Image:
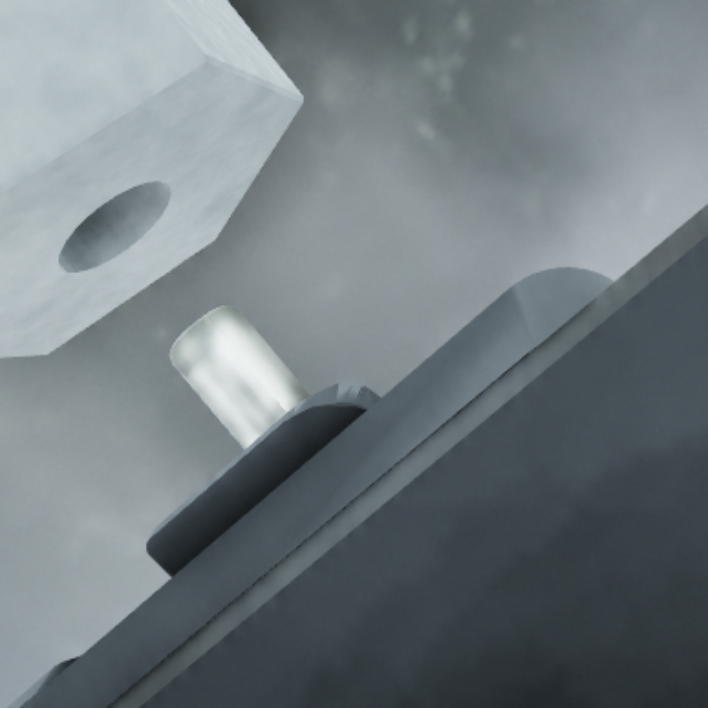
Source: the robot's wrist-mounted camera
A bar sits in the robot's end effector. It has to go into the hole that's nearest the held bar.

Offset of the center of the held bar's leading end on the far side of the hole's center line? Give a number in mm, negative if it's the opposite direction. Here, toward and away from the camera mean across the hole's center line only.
5.2
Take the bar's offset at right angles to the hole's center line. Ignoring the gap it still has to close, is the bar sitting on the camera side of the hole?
No
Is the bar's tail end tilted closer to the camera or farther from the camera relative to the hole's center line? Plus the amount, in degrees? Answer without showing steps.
4° farther
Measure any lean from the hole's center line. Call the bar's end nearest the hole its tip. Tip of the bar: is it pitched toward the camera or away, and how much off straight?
Toward, 4°
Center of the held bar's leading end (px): (198, 328)
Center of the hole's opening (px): (115, 228)
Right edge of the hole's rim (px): (169, 186)
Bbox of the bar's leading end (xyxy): [164, 299, 232, 356]
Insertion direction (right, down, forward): [-0.62, -0.78, 0.01]
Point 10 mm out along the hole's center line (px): (164, 290)
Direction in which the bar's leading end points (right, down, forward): [-0.64, -0.77, -0.06]
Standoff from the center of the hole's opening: 15.0 mm
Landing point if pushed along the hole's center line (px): (127, 237)
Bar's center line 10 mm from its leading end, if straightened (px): (246, 388)
